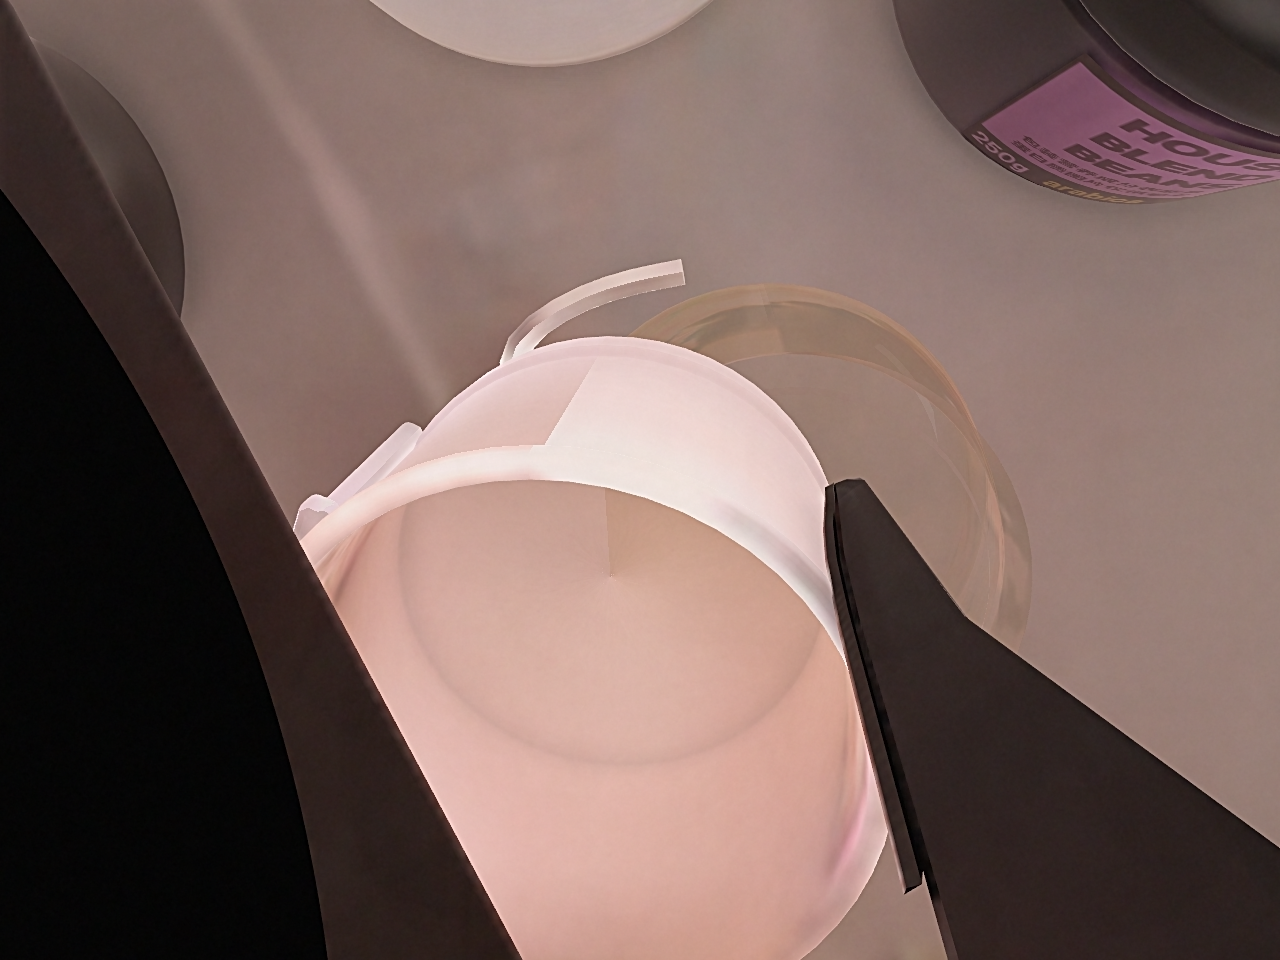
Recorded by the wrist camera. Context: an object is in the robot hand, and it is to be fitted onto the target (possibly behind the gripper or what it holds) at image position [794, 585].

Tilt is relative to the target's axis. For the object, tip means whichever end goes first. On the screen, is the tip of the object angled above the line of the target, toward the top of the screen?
Yes
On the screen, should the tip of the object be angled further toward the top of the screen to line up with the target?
No
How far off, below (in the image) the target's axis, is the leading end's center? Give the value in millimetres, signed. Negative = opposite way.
-7.9
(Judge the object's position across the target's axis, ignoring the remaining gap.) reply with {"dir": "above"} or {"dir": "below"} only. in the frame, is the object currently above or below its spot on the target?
{"dir": "above"}
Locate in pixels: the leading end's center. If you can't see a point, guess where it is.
[618, 549]
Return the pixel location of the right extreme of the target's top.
[1033, 589]
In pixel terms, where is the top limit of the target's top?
[800, 349]
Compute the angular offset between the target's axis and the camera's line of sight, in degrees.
16.5°
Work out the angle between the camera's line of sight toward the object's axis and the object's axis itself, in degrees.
25.4°
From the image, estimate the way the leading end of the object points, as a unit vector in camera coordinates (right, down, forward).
[0.10, -0.35, 0.93]
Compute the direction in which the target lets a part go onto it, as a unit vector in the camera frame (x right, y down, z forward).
[0.06, -0.17, 0.98]
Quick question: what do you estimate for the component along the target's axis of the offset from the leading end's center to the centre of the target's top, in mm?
10.2 mm
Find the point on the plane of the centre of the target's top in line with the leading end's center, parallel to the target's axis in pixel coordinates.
[623, 533]
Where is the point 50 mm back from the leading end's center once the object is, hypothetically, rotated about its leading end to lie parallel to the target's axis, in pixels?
[579, 671]
